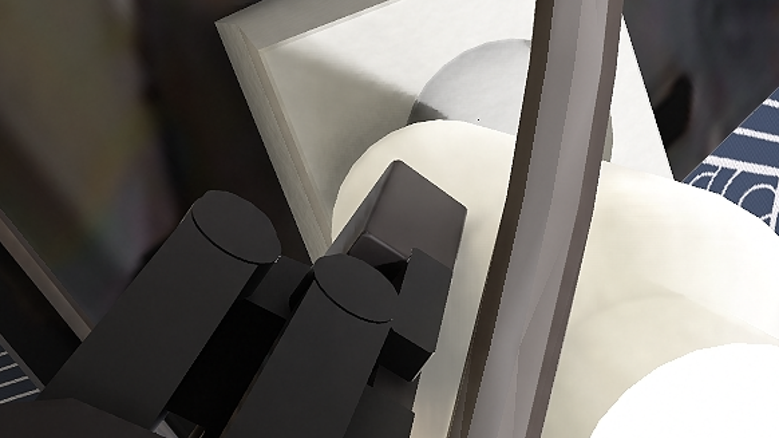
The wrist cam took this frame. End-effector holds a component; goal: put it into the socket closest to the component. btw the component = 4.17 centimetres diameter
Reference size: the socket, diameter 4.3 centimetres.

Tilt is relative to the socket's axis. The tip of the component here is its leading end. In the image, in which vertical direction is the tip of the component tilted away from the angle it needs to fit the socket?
Down
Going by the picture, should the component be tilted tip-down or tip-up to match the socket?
tip-up
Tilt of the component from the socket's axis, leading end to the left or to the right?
right
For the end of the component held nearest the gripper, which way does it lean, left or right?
left
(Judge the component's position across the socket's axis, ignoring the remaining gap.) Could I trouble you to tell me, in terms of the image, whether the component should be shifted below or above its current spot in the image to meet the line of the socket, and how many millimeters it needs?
Above, 12.9 mm
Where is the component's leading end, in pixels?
x=443, y=229
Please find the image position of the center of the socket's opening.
x=510, y=146
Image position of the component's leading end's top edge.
x=436, y=119
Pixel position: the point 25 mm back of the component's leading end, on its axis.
x=457, y=242
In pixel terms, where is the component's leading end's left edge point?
x=331, y=240
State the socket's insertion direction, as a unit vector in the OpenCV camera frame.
[-0.38, -0.24, 0.90]
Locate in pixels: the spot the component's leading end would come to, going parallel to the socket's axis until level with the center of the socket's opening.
x=433, y=217
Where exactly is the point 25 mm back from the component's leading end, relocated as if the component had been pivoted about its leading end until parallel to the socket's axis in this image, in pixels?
x=477, y=268
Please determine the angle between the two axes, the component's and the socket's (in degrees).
14
